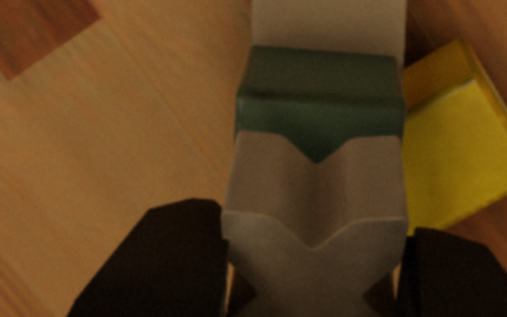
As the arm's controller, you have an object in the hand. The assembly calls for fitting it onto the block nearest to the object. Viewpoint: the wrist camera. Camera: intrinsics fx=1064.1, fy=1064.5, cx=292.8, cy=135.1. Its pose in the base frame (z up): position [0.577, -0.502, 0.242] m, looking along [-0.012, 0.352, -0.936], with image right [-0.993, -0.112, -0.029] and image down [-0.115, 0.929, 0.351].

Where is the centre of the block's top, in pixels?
[314, 177]

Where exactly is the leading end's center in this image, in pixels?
[315, 203]

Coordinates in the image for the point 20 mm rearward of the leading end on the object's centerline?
[312, 276]

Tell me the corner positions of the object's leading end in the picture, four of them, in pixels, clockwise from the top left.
[236, 128], [400, 134], [389, 274], [236, 267]

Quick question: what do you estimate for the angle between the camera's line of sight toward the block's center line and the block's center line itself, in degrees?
23°

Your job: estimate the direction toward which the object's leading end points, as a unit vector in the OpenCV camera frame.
[0.04, -0.44, 0.90]

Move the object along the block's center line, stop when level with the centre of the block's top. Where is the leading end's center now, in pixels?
[316, 158]

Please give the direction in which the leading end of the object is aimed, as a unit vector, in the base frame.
[0.00, -0.10, -0.99]

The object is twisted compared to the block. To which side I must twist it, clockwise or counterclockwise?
Clockwise

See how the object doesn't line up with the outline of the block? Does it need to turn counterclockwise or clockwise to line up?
clockwise

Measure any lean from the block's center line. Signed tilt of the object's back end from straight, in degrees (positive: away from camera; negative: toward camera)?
+6°

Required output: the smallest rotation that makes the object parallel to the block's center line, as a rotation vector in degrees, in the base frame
[6, 0, 0]

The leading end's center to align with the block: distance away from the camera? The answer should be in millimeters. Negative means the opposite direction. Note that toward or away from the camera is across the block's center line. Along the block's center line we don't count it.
3.5

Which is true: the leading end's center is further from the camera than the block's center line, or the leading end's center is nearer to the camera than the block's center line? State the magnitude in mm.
nearer, 3.5 mm

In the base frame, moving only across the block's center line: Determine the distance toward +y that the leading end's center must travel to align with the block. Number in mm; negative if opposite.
3.5

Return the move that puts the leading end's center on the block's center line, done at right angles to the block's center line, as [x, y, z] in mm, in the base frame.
[-0.1, 3.5, 0.0]

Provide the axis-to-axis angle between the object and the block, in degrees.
6°
